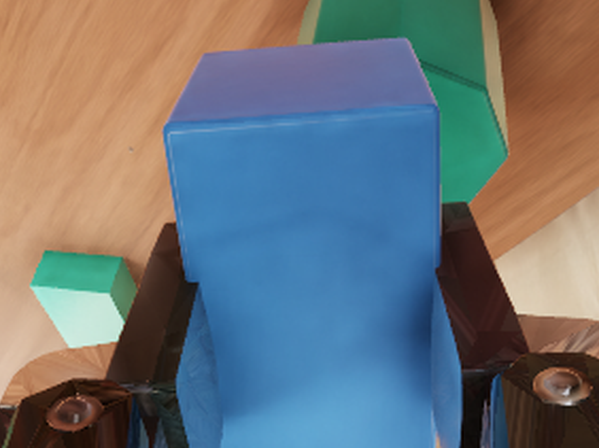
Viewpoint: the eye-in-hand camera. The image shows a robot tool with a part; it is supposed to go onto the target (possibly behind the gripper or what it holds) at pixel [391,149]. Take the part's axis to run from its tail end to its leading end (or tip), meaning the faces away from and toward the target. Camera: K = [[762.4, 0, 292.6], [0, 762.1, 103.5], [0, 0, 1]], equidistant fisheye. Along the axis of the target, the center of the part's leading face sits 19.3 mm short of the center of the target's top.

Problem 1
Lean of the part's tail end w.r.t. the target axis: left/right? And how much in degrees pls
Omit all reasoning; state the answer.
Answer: Right, 6°

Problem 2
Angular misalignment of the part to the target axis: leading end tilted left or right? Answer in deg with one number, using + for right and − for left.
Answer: -6

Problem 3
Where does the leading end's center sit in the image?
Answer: [319, 234]

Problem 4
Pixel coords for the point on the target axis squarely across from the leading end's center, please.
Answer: [384, 239]

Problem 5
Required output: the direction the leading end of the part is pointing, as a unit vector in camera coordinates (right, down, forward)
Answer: [0.03, -0.32, 0.95]

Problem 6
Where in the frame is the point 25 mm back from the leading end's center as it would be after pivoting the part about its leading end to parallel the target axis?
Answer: [295, 379]

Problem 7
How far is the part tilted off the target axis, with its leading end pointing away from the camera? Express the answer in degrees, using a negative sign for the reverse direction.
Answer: 23

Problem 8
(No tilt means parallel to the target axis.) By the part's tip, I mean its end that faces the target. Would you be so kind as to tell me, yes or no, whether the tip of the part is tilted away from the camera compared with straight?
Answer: Yes

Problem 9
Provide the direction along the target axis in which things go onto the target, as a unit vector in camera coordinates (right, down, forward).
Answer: [0.15, -0.65, 0.74]

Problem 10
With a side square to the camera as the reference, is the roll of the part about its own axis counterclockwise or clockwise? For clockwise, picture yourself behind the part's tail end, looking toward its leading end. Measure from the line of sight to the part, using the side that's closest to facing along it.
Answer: Counterclockwise

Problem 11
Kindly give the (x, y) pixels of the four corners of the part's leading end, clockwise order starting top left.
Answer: [200, 50], [409, 35], [415, 379], [246, 389]

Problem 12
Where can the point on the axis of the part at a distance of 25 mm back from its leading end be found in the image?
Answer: [320, 331]

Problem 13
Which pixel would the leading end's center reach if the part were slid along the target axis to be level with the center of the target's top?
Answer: [333, 146]

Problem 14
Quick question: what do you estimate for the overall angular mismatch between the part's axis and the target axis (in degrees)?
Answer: 24°
